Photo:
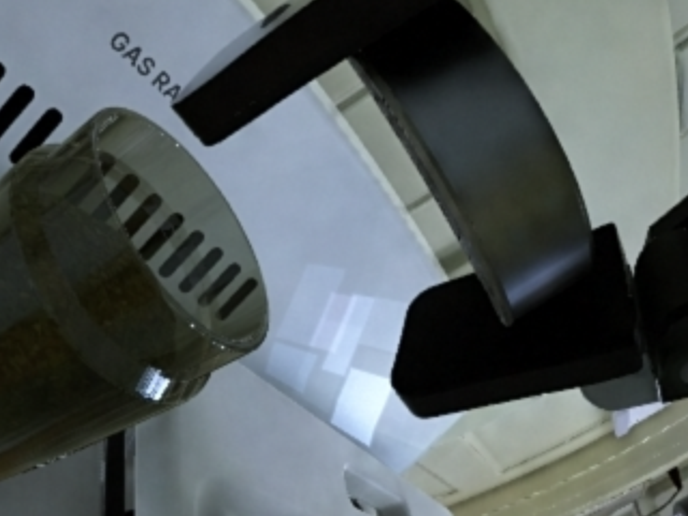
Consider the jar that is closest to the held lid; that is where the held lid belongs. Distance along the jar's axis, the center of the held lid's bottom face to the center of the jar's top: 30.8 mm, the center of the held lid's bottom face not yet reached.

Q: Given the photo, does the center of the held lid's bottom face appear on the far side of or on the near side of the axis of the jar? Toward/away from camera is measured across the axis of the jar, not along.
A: Far side
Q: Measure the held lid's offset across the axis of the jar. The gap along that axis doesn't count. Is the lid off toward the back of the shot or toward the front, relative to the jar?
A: Toward the back
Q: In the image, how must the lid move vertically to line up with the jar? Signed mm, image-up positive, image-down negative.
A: +11.4 mm
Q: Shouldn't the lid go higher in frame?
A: Yes
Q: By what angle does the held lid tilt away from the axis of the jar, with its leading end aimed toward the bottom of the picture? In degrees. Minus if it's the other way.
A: 0
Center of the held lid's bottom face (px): (423, 173)
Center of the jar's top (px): (191, 221)
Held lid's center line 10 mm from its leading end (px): (483, 134)
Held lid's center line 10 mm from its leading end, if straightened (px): (483, 134)
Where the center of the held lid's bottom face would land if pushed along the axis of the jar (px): (240, 283)
